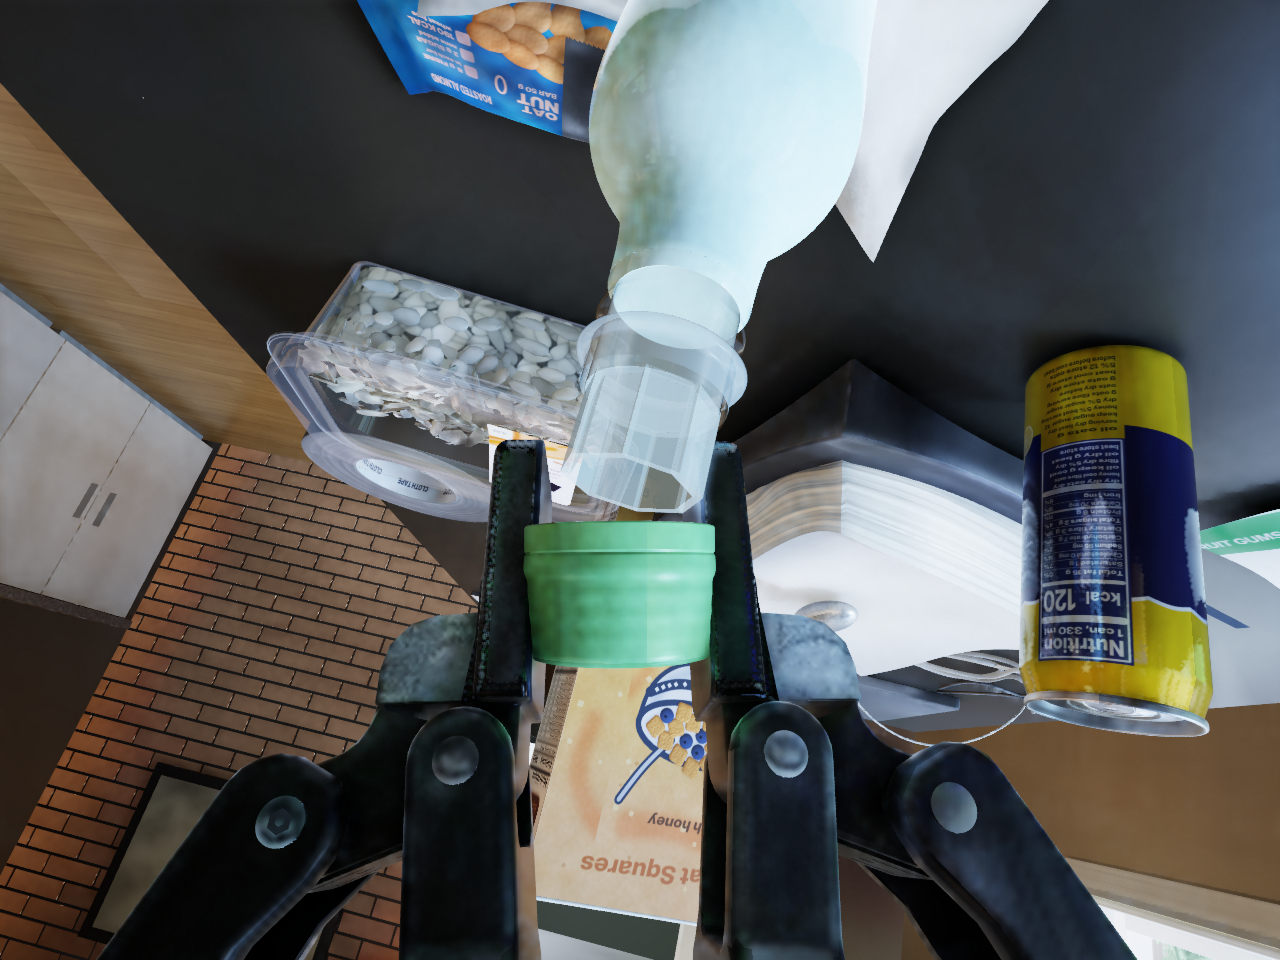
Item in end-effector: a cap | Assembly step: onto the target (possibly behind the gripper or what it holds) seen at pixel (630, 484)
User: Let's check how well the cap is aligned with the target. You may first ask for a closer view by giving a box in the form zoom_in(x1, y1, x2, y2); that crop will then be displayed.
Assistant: zoom_in(480, 410, 780, 710)
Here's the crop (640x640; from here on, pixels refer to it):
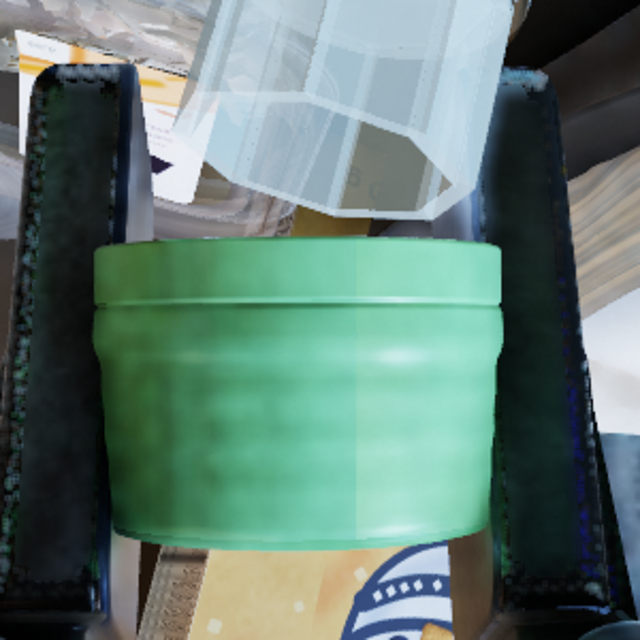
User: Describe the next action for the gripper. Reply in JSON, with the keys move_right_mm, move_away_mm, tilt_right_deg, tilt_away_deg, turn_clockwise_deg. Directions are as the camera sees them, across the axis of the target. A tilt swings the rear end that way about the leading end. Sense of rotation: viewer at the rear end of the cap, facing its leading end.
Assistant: {"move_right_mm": -0.1, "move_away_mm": 0.6, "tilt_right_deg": -15, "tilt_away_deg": -14, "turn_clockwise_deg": 0}
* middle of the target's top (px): (320, 159)
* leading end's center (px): (298, 249)
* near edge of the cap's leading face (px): (317, 235)
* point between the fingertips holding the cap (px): (294, 126)
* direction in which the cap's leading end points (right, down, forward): [-0.01, -0.99, 0.13]
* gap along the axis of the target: 6.6 mm
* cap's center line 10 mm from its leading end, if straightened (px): (259, 398)
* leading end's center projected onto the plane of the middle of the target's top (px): (322, 156)
